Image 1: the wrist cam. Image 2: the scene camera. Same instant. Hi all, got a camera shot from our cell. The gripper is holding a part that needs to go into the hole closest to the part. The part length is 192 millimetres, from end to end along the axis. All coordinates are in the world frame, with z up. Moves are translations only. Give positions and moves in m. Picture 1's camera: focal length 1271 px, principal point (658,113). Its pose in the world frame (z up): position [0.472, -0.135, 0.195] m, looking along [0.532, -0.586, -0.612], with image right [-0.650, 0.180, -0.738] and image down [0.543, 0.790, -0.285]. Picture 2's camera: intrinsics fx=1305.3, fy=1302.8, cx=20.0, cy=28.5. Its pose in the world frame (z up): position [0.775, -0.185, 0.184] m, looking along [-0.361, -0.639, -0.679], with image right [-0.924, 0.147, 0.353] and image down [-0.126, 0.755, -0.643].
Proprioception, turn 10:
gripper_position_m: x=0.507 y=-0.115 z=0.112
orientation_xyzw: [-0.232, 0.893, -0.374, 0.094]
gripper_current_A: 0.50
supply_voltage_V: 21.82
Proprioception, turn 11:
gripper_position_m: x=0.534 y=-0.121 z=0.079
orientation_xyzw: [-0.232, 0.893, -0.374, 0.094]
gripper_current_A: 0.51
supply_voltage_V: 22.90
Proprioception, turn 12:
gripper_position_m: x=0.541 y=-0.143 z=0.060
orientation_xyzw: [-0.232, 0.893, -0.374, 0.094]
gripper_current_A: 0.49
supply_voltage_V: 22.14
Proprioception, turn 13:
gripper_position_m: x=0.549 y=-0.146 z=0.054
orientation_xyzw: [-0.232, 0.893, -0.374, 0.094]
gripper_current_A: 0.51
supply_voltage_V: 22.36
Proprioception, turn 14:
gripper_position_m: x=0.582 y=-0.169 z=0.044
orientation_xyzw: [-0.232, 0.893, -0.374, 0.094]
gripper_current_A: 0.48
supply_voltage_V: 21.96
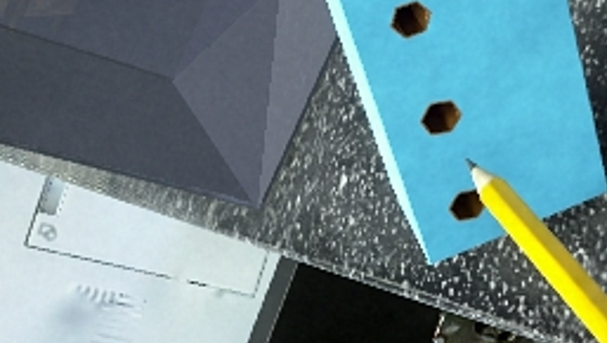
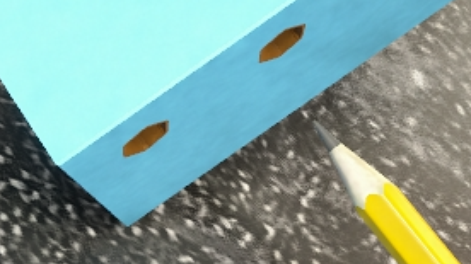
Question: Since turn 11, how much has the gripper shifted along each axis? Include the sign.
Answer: x=0.048 y=-0.048 z=-0.035
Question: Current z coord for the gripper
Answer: 0.044
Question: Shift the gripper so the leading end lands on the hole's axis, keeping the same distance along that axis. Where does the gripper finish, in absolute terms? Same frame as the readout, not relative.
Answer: x=0.580 y=-0.170 z=0.047
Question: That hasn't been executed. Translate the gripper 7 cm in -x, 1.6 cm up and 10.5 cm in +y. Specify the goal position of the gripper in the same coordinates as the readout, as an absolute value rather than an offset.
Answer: x=0.512 y=-0.064 z=0.060
